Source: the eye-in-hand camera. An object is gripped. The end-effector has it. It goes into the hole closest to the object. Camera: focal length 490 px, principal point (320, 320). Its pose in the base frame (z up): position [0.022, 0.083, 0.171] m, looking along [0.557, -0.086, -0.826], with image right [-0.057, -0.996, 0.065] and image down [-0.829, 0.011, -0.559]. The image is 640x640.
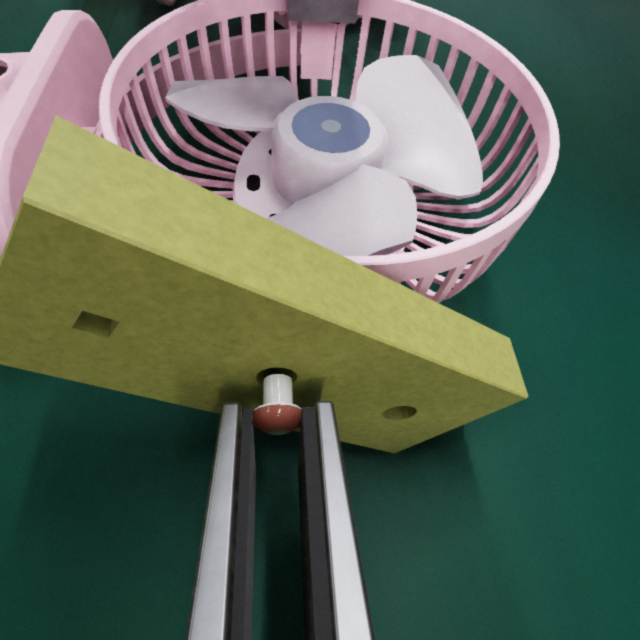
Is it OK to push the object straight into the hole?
Not yet. Move the object 1.8 mm further from the camera. Then push it straight in.

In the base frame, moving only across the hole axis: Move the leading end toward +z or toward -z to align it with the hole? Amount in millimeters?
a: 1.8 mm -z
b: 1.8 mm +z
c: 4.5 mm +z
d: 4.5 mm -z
a

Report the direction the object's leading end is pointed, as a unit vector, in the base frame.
[1.00, 0.00, -0.01]

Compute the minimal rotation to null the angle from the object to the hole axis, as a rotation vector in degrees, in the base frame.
[0, 0, 0]

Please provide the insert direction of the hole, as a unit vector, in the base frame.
[1.00, 0.00, 0.00]
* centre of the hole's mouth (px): (276, 377)
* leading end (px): (277, 380)
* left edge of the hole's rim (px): (255, 377)
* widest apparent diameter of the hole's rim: 41 px
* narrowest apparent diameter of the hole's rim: 19 px
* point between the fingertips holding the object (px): (278, 441)
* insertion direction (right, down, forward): [-0.06, -0.83, 0.56]
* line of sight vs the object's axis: 62.7 degrees
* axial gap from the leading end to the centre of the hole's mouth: 1.8 mm
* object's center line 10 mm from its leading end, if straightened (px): (278, 420)
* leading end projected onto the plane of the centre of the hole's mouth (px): (277, 373)
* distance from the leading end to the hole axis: 1.8 mm
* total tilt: 0.3 degrees
